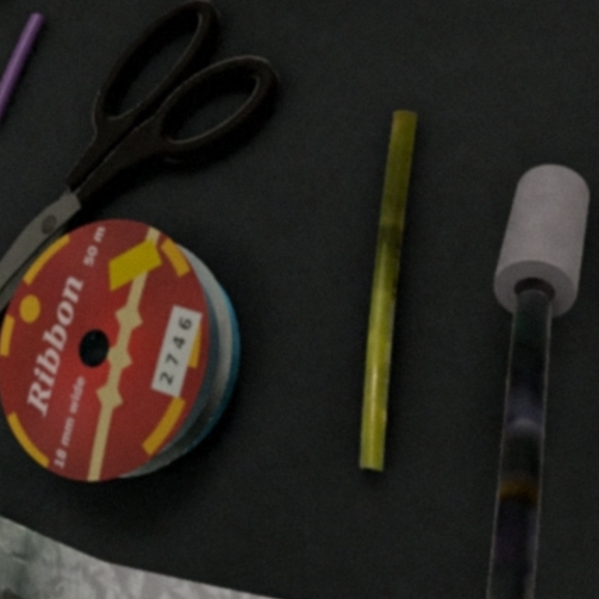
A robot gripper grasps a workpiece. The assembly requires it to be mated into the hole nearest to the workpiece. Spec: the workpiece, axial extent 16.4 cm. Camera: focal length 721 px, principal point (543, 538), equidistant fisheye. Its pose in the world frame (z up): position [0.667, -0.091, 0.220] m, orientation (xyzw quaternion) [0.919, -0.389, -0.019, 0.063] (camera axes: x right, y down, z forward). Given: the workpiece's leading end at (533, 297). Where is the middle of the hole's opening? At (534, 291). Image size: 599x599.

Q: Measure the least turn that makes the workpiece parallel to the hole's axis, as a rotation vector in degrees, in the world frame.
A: [-4, 1, -3]
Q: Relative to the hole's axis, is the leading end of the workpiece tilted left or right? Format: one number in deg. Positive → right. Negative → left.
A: -4
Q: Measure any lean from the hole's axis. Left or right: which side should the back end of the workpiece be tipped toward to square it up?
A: Left
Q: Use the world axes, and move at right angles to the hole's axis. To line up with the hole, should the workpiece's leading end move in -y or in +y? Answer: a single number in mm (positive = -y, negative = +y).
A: -0.2
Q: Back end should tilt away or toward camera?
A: toward
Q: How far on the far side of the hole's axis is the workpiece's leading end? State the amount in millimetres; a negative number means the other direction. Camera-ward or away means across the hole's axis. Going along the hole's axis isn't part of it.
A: 0.5
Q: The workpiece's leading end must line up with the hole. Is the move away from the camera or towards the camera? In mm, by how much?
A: Towards, 0.5 mm
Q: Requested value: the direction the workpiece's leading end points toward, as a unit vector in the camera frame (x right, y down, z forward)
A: [0.05, -0.91, 0.40]
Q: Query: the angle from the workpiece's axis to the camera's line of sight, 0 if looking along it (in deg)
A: 47 degrees
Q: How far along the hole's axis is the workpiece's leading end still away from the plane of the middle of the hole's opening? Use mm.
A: 1.6 mm
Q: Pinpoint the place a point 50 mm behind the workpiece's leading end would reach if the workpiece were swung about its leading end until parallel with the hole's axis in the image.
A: (499, 491)
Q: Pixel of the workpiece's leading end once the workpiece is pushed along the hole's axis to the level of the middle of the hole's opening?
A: (534, 292)
